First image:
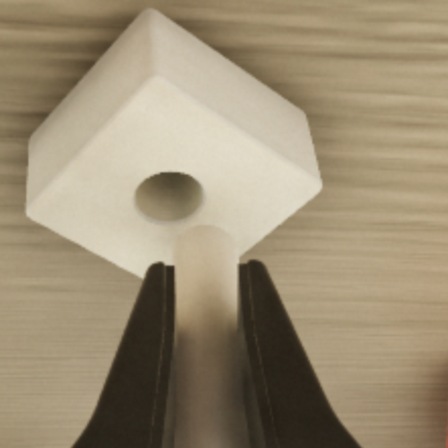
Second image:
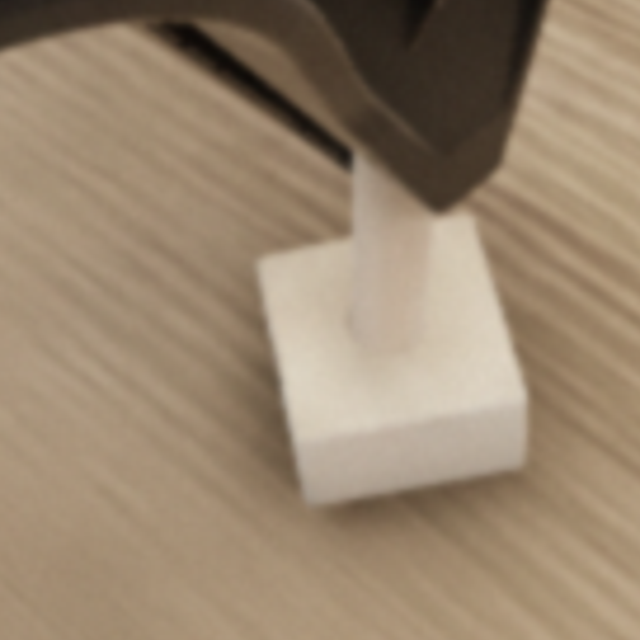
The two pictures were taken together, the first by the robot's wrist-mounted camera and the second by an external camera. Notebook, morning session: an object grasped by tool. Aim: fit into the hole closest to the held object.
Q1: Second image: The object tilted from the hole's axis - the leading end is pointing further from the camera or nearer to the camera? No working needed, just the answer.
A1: Nearer

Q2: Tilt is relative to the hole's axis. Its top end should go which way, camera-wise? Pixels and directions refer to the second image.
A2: Toward the camera.

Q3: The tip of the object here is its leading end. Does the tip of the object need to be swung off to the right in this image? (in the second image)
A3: Yes.

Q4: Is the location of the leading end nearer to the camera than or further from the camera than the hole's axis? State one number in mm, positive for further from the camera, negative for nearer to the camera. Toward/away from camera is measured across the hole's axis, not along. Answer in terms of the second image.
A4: -6.1

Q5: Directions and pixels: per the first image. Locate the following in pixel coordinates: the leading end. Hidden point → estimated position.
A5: (204, 252)

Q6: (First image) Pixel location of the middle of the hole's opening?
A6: (169, 200)

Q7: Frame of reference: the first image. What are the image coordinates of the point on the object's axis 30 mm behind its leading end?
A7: (210, 398)

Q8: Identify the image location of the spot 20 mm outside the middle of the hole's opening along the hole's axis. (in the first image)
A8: (178, 310)

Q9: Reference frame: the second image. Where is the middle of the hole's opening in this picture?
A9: (385, 318)

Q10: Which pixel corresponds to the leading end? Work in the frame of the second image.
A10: (389, 330)

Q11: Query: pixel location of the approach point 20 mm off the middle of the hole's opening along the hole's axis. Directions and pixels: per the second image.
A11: (374, 216)

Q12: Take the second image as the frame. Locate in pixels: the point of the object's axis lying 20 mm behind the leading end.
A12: (393, 198)

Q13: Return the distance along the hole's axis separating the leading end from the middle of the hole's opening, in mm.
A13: 5.8 mm

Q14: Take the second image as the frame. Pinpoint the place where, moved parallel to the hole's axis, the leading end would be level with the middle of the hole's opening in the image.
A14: (391, 358)

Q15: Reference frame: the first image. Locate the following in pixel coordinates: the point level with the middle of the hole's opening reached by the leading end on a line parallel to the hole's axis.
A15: (201, 222)
